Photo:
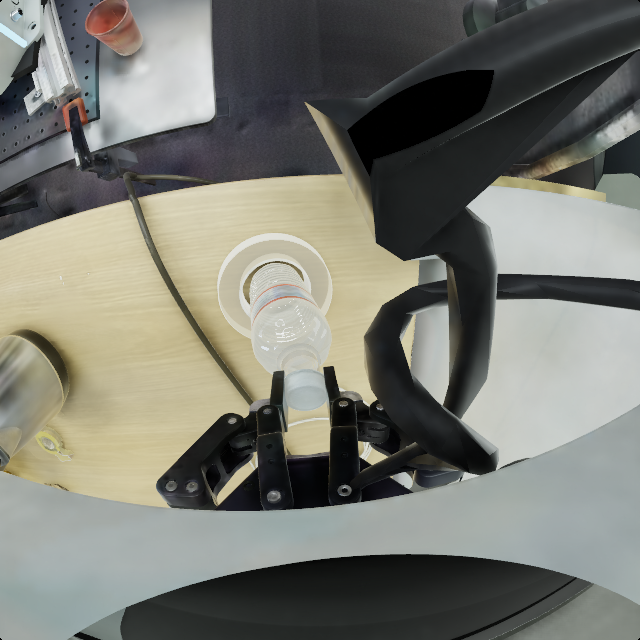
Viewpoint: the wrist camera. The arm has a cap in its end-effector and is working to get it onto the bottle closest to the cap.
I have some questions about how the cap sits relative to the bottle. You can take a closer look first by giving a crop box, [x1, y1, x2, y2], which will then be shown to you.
[260, 330, 360, 430]
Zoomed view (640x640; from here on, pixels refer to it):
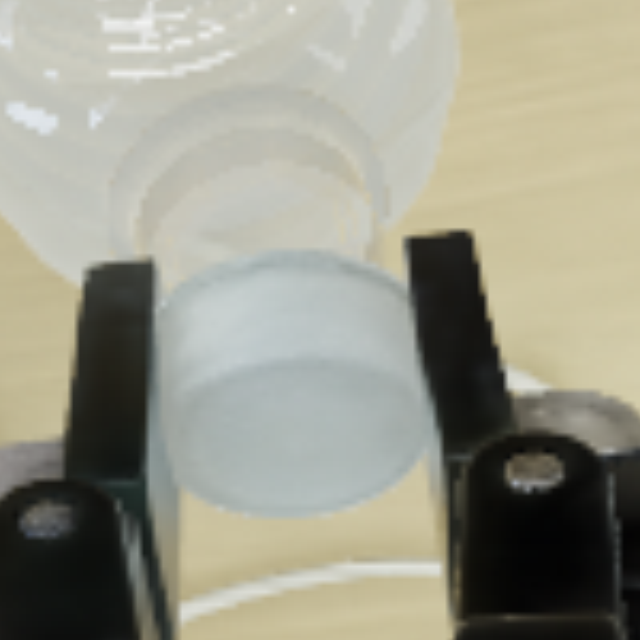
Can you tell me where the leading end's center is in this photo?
[286, 346]
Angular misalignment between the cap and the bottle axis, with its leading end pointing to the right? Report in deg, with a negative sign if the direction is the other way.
9
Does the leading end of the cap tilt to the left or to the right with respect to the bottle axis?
Right
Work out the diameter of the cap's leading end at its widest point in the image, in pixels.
293
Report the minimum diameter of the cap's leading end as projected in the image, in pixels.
187
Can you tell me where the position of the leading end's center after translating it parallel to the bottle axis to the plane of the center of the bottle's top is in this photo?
[268, 288]
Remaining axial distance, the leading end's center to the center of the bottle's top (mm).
10.5 mm
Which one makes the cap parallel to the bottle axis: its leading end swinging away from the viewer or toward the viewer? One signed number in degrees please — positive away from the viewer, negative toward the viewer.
13
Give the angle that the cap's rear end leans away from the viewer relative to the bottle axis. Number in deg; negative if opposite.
13
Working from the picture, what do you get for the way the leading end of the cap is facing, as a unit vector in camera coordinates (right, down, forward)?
[-0.10, -0.62, 0.78]
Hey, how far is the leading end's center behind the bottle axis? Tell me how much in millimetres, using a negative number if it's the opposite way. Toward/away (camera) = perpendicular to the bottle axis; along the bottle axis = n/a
2.2
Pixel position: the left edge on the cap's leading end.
[144, 371]
